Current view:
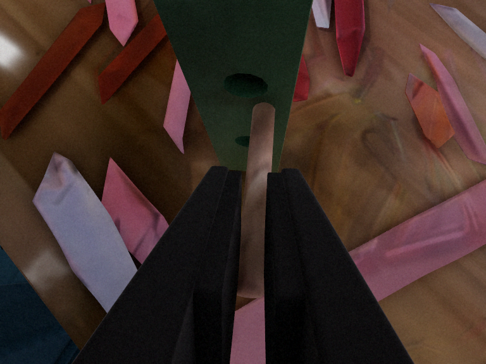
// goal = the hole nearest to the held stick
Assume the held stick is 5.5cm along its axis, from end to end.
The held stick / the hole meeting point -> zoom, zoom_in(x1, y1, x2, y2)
zoom_in(170, 40, 350, 220)
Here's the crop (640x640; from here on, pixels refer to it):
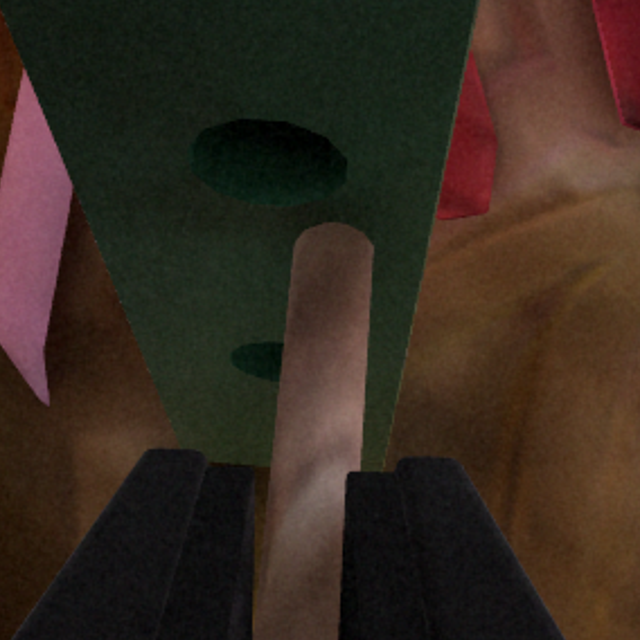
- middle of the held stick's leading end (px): [334, 245]
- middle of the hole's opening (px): [267, 165]
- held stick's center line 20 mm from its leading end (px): [318, 440]
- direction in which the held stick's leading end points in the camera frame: [0.09, -0.87, 0.49]
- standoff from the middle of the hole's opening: 2.4 mm
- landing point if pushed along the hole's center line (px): [336, 220]

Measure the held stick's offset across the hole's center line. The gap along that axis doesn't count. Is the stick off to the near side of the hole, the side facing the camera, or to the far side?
far

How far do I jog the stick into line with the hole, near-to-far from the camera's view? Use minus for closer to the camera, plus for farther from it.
-7.8 mm

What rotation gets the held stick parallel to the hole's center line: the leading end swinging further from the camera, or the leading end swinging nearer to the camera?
nearer

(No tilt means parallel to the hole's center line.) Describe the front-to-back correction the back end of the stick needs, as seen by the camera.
Leaning away from the camera

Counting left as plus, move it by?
6.2 mm
